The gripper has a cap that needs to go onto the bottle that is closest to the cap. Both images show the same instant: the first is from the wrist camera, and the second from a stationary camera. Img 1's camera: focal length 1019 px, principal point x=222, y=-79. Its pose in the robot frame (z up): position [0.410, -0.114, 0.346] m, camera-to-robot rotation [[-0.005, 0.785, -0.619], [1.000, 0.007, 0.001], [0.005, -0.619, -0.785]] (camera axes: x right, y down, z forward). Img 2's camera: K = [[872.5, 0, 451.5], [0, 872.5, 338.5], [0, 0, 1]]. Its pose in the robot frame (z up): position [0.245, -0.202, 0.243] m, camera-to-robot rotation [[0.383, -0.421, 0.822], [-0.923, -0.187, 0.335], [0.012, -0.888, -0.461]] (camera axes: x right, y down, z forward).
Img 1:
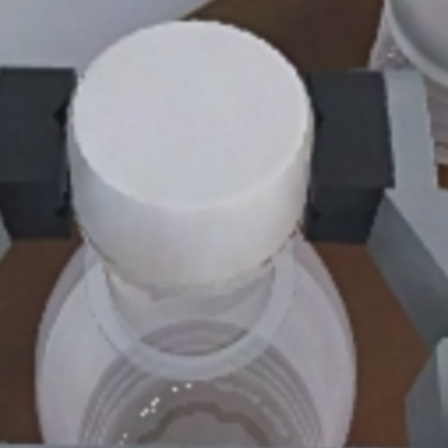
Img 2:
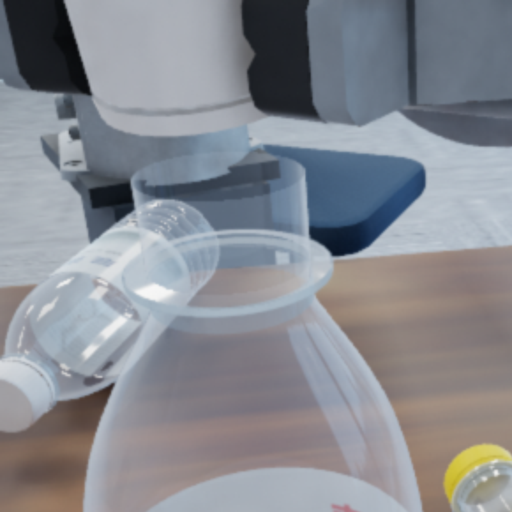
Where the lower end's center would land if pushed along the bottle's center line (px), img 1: x=193, y=263
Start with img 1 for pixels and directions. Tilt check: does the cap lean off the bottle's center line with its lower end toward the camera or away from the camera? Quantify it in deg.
10 degrees toward
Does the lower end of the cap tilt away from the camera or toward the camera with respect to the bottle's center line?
Toward
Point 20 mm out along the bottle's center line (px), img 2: x=216, y=138
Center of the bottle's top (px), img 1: x=190, y=264
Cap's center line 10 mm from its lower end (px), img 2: x=190, y=24
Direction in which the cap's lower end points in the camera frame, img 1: [-0.02, 0.75, 0.66]
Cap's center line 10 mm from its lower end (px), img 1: x=190, y=146
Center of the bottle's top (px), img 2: x=230, y=261
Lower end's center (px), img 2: x=207, y=93
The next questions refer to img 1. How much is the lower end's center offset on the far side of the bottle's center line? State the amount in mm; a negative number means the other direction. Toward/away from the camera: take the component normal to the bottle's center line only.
0.1
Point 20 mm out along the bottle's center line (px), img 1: x=187, y=213
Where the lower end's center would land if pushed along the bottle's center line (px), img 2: x=227, y=261
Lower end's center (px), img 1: x=190, y=192
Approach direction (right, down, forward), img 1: [0.00, 0.62, 0.79]
